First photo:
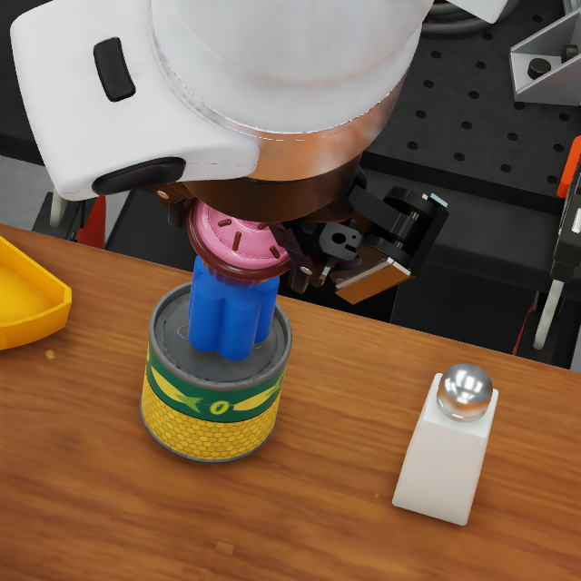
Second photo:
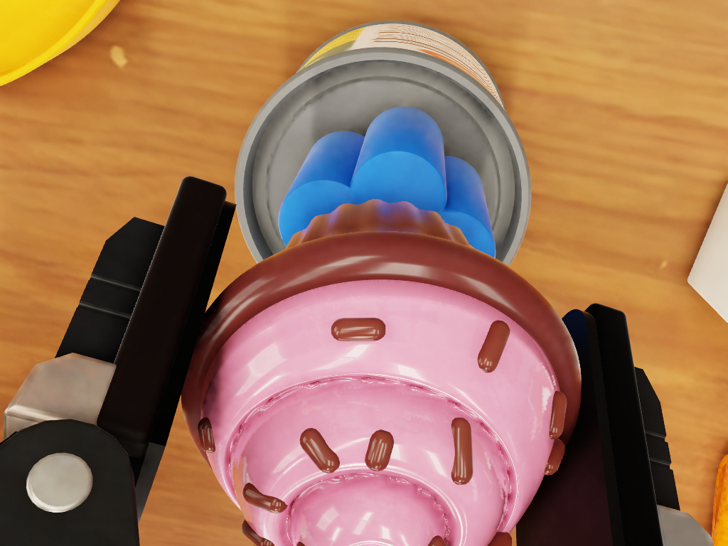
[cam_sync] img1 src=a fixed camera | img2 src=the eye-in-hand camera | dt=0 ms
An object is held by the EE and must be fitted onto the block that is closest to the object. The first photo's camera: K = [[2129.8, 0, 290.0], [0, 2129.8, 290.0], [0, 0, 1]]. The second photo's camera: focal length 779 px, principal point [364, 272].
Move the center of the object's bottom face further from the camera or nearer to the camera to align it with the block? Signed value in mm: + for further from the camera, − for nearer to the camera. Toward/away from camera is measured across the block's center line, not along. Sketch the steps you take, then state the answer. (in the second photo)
The second photo: leading end at [379, 287], block at [381, 258]
The first photo: leading end at [238, 256], block at [234, 274]
Let g be the gap along the axis, d the offset away from the second photo's camera, and s the offset to the right in the second photo
s ≈ 0.3 mm
In the second photo it looks 4.5 mm out along the axis: 0.39 g + 0.92 d = 4.5
In the first photo it looks 8.0 mm out along the axis: 0.68 g - 0.73 d - 0.06 s = 8.0
Solving: g = 11.7 mm, d = -0.1 mm
=> 0.1
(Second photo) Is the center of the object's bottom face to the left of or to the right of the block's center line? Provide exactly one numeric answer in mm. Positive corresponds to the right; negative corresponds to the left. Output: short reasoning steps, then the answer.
Leading end at [379, 287], block at [381, 258]
Gap along the axis ≈ 11.8 mm
Pushed straight on, it lands at [383, 258]
Its miss has a component of 2.0 px to the right
Scale that way ≈ 5.79 px/mm
Offset = 2.0 / 5.79 = 0.3 mm
=> 0.3
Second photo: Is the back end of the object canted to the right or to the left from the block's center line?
Right
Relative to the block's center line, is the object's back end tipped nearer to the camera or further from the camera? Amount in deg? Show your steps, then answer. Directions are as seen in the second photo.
If it were straight, the object would be seen about 25° from end-on
It's seen about 36° from end-on
Its back end leans 36 - 25 = 11° further from the camera, so its leading end points nearer to the camera
=> Further, 11 degrees
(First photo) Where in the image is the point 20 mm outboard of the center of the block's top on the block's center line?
[240, 243]
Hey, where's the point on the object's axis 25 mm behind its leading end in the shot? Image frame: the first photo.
[247, 226]
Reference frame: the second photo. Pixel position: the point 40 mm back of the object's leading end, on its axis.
[380, 490]
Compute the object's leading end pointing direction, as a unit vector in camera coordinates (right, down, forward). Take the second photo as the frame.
[0.01, -0.58, 0.82]
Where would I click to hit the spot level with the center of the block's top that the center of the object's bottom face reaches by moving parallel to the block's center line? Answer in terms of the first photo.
[235, 274]
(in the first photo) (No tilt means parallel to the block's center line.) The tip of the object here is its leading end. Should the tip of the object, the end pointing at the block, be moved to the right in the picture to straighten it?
Yes
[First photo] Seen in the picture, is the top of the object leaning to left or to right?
right
